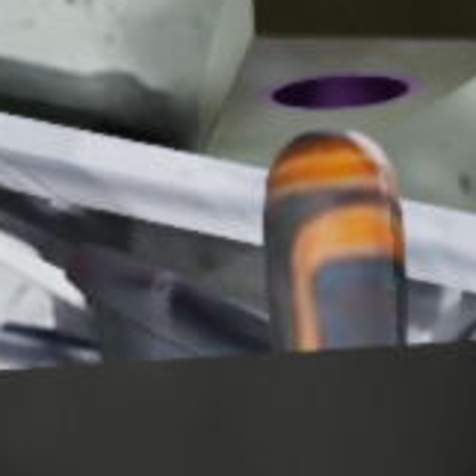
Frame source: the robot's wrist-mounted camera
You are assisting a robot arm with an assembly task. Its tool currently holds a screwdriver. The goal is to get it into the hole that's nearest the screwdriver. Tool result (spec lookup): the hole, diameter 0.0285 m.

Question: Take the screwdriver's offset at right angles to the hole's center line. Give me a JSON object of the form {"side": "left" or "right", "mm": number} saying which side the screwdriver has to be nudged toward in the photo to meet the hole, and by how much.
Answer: {"side": "right", "mm": 3.1}

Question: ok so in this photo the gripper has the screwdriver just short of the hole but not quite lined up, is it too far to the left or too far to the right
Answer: too far to the left

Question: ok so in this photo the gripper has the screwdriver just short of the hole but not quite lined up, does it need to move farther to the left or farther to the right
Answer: farther to the right

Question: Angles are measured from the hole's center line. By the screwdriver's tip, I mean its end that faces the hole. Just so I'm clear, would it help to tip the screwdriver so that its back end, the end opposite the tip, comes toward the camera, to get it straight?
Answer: No

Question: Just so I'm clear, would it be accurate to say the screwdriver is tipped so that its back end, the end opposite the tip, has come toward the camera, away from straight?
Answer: Yes

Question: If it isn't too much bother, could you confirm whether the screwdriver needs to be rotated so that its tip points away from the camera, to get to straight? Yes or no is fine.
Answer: No
